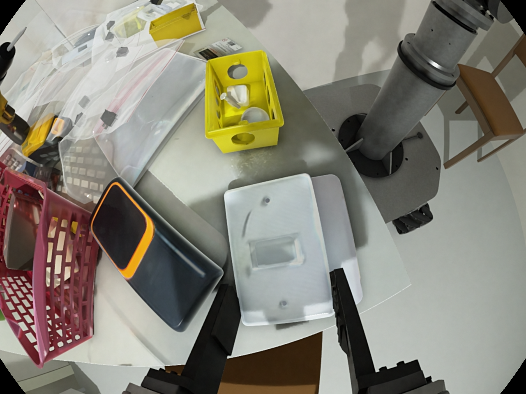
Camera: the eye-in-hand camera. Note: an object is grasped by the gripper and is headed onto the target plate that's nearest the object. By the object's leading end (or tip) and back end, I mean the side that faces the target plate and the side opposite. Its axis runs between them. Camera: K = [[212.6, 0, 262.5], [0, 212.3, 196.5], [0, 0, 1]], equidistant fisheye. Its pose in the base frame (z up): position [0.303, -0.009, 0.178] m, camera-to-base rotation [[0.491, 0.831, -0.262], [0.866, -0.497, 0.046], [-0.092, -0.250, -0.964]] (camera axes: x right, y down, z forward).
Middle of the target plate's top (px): x=315, y=245
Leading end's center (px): x=276, y=251
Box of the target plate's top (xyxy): [262, 172, 364, 320]
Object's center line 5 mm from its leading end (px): x=275, y=251
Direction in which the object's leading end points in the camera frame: [0.24, 0.24, 0.94]
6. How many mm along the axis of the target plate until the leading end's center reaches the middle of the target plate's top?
Unclear when looking along the axis: about 4 to 23 mm. A look from the side would settle it.
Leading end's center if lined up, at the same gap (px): x=317, y=245
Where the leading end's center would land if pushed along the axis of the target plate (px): x=277, y=251
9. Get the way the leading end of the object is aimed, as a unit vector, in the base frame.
[0.07, 0.13, -0.99]
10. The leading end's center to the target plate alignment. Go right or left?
Right
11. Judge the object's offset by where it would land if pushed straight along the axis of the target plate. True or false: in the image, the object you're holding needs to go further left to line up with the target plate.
False
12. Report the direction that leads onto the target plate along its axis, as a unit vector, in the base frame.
[0.00, 0.00, -1.00]
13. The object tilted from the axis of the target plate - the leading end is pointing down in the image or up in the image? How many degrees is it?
0°
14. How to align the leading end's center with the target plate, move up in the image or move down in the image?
Up
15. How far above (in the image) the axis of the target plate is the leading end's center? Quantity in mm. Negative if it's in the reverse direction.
-3.8
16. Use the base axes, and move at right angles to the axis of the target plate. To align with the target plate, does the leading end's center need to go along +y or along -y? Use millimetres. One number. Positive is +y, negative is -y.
28.3
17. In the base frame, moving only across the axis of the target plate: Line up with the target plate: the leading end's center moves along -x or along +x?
+x
